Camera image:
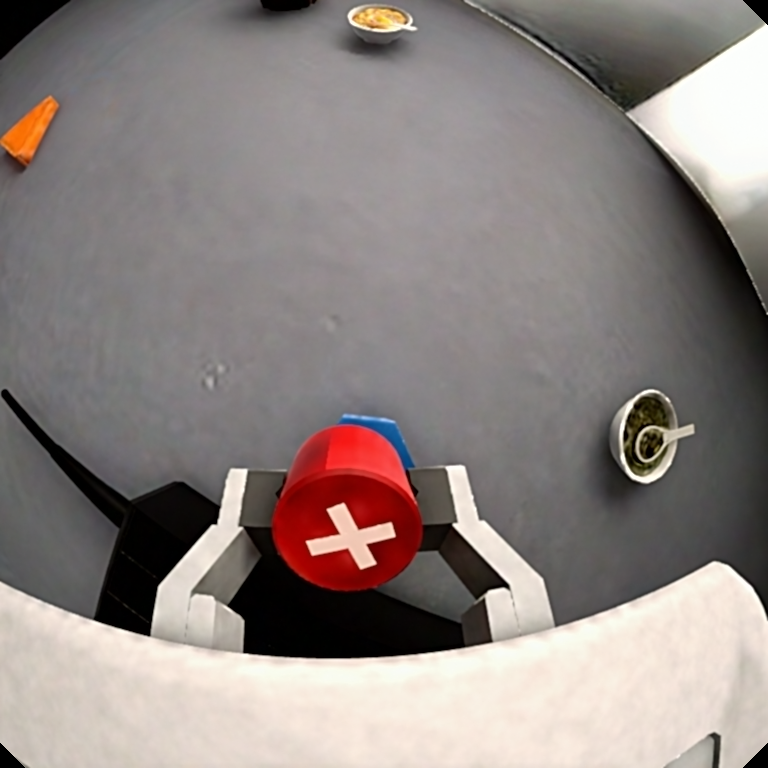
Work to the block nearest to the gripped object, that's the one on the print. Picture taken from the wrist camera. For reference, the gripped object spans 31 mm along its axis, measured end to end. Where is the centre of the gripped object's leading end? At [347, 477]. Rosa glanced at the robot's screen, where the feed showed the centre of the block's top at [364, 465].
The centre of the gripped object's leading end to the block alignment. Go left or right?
Right

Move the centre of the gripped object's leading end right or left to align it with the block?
Right

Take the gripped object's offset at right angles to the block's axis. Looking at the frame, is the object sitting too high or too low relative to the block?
Too low

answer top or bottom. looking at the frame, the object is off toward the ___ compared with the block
bottom

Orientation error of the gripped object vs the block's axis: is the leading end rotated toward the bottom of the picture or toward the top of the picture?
Up
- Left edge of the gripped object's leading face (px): [292, 476]
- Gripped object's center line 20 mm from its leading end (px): [347, 512]
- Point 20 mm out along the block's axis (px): [367, 478]
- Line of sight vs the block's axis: 10°

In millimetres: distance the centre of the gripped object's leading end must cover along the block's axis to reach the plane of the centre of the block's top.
Hard to tell when looking along the axis: probably 7 to 19 mm. A side view would help.
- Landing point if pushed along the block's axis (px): [347, 469]
